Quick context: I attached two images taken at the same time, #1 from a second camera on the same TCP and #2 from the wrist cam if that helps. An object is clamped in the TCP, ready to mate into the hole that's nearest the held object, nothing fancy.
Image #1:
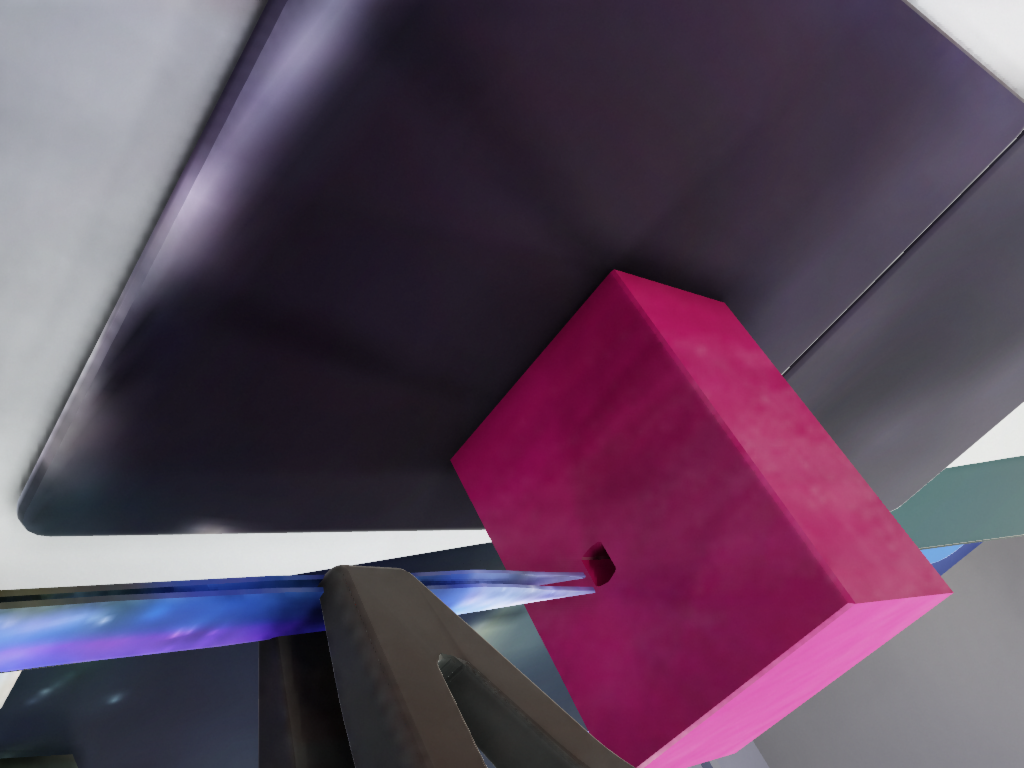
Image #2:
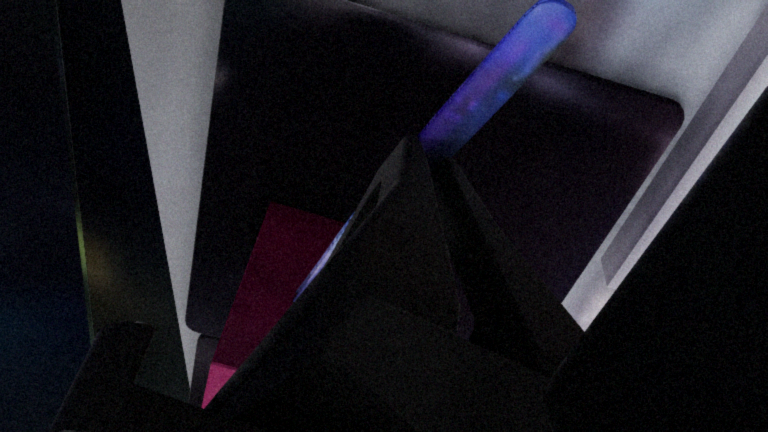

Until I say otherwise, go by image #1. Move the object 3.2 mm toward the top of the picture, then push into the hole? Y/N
No. Swing the object's tail end 17.2° away from the viewer, pivoting on its leading end. Then make that move, and push it straight in.
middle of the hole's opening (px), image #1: x=598, y=564
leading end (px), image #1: x=588, y=582
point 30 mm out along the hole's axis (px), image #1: x=486, y=569
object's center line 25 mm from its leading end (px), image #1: x=530, y=587
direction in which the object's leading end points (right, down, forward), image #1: [0.45, 0.14, 0.88]
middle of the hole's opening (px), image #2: x=302, y=298
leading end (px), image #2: x=295, y=296
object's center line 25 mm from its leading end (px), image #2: x=327, y=261
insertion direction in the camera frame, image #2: [-0.29, 0.72, 0.63]
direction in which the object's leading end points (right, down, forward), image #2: [-0.49, 0.51, 0.71]
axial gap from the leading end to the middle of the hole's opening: 2.4 mm
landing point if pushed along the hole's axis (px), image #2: x=294, y=301
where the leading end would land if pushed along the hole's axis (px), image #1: x=596, y=582
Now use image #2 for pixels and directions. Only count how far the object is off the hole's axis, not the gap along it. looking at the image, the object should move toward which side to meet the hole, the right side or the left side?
the right side
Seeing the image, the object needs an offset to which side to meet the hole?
The right
